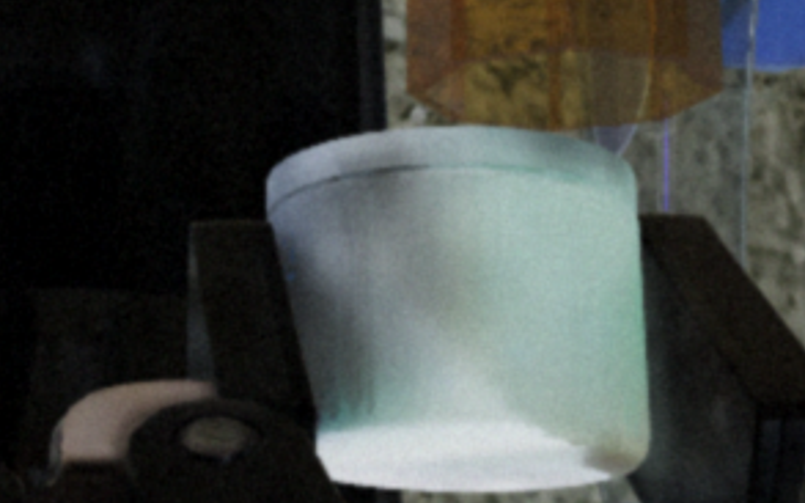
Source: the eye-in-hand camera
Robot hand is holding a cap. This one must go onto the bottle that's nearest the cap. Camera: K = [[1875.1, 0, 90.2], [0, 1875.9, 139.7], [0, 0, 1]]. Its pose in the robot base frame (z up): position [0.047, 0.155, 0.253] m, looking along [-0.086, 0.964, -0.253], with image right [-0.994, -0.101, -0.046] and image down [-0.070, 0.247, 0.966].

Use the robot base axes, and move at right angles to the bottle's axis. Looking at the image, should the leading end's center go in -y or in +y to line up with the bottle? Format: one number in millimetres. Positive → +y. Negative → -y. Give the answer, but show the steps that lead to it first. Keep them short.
Move right ≈ 9.9 mm, along [-0.95, -0.31, 0.00]
Move away from the camera ≈ 0.1 mm, along [-0.31, 0.95, 0.00]
y: 9.9 × -0.31 + 0.1 × 0.95 = -3.0 mm
So: -3.0
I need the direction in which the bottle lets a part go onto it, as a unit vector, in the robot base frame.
[0.00, 0.00, -1.00]
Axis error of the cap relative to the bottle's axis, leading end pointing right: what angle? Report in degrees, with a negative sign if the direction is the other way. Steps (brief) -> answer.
Leading end at [446, 183]
20 mm back along its center line: [450, 409]
If it were straight, that would be at [447, 412]
The difference has a component of 3.4 px right
At about 12.05 px/mm, that's 3.4 / 12.05 = 0.3 mm
Its back end leans asin(0.3 / 20) = 1° that way, so its leading end points left
So: -1
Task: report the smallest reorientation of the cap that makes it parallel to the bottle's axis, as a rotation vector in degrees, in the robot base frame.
[-4, -1, 0]
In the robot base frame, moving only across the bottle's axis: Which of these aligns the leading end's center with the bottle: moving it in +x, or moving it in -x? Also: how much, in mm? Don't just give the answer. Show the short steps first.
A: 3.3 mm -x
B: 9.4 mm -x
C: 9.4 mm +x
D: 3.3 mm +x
Move right ≈ 9.9 mm, along [-0.95, -0.31, 0.00]
Move away from the camera ≈ 0.1 mm, along [-0.31, 0.95, 0.00]
x: 9.9 × -0.95 + 0.1 × -0.31 = -9.4 mm
So: B
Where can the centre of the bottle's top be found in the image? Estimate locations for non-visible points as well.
[562, 91]
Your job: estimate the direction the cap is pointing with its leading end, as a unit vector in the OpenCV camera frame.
[0.05, -0.94, 0.33]
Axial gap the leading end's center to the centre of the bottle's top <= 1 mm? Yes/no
no
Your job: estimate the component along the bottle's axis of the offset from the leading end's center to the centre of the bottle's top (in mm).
8.2 mm
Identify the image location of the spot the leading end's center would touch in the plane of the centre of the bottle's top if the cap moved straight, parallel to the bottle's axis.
[446, 93]
